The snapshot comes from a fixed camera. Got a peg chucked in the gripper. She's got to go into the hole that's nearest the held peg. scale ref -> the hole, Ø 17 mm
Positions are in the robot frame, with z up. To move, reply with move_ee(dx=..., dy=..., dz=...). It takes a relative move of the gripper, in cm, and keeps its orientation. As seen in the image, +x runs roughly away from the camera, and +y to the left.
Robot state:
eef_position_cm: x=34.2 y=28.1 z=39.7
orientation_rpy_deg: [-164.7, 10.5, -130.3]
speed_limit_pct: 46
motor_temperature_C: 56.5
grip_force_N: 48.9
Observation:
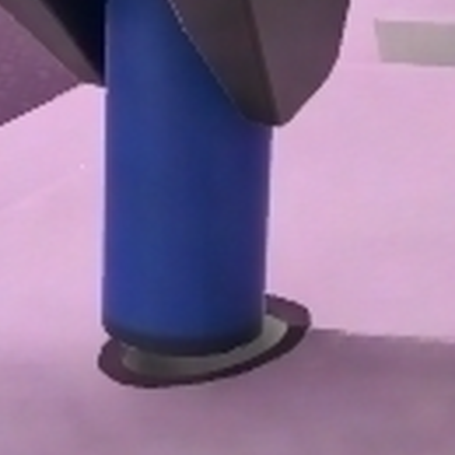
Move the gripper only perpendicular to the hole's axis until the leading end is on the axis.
move_ee(dx=0.3, dy=-0.2, dz=0.0)

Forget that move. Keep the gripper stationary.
move_ee(dx=0.0, dy=0.0, dz=0.0)
